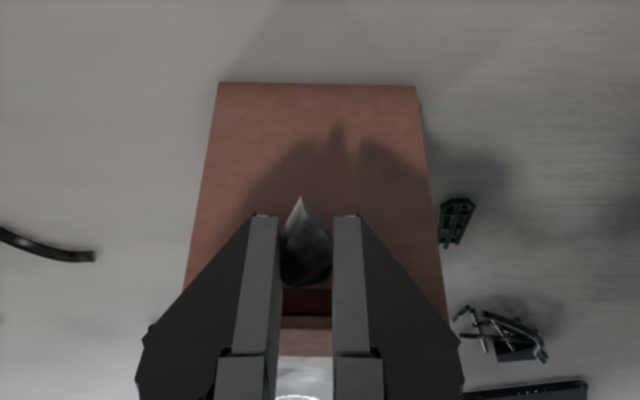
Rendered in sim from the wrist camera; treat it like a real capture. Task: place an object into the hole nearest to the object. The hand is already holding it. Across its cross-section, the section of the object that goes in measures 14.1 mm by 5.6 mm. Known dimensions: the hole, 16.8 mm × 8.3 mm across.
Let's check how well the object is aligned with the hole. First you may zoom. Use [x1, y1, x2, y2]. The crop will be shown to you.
[160, 150, 360, 350]
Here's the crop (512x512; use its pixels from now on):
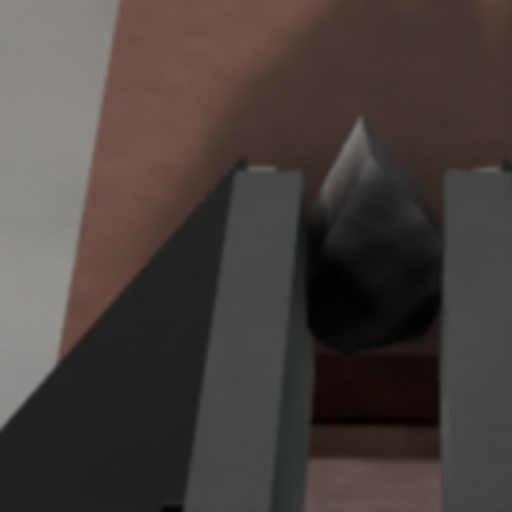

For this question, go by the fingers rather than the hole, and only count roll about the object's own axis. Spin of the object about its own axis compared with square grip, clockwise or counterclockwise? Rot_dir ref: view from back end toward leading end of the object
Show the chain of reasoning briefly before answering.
Across its leading end, its midline runs from [320, 335] to [421, 323]
Square in the fingers, that would run from [320, 328] to [422, 330]
So it's rolled about 11° counterclockwise
So: counterclockwise

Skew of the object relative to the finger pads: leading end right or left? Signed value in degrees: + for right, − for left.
-1

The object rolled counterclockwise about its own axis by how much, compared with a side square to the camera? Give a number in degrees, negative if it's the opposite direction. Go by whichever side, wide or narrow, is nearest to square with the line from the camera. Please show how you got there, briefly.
Across its leading end, its midline runs from [320, 335] to [421, 323]
Square to the camera, that would run from [320, 328] to [422, 330]
So it's rolled about 10° counterclockwise
So: 10

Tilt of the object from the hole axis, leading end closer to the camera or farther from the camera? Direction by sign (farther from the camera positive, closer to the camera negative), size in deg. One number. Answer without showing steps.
-12

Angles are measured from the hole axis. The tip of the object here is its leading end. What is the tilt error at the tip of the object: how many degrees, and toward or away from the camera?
12° toward the camera

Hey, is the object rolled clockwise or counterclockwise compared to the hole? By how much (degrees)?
counterclockwise, 11 degrees

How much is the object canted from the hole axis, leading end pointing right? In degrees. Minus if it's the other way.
0

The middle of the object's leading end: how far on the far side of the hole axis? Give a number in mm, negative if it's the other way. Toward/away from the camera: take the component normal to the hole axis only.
0.4

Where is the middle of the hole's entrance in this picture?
[366, 389]

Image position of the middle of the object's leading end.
[371, 329]

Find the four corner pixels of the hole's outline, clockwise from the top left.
[288, 352], [446, 355], [447, 427], [283, 424]

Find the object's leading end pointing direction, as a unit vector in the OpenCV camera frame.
[-0.03, 0.76, 0.65]

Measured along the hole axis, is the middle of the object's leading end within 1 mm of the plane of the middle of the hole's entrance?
no

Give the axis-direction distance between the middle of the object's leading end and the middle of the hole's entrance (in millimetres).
12.0 mm

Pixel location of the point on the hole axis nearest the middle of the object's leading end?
[366, 333]
